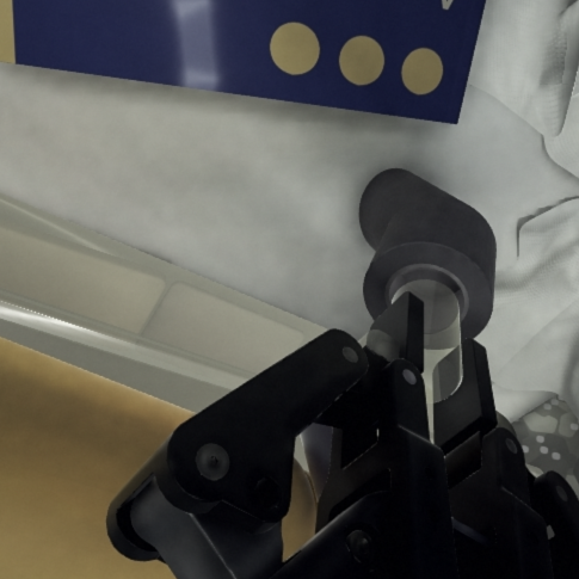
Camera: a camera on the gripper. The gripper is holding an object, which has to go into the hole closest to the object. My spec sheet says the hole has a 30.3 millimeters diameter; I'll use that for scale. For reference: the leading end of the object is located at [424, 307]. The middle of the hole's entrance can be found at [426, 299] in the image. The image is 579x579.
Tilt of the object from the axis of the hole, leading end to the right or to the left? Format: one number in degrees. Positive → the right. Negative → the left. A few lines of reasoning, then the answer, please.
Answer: Leading end at [424, 307]
30 mm back along its center line: [424, 360]
If it were straight, that would be at [411, 360]
The difference has a component of 11.9 px to the right
At about 2.96 px/mm, that's 11.9 / 2.96 = 4.0 mm
Its back end leans asin(4.0 / 30) = 8° that way, so its leading end points to the left
Final answer: -8

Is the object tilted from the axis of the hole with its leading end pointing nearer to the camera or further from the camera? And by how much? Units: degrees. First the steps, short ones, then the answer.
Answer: If it were straight, the object would be seen about 38° from end-on
It's seen about 36° from end-on
Its back end leans 38 - 36 = 2° nearer to the camera, so its leading end points further from the camera
Final answer: 2° further

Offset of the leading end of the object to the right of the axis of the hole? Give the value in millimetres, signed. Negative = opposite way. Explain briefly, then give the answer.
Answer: Leading end at [424, 307], hole at [426, 299]
Gap along the axis ≈ 4.8 mm
Pushed straight in, it lands at [426, 300]
Its miss has a component of 0.7 px to the right
Scale that way ≈ 2.52 px/mm
Offset = 0.7 / 2.52 = 0.3 mm
Final answer: 0.3

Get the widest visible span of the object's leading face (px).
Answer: 67

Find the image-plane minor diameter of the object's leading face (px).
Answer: 55

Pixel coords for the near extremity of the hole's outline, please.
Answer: [433, 268]

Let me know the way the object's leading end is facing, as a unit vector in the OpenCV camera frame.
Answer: [0.09, -0.47, 0.88]
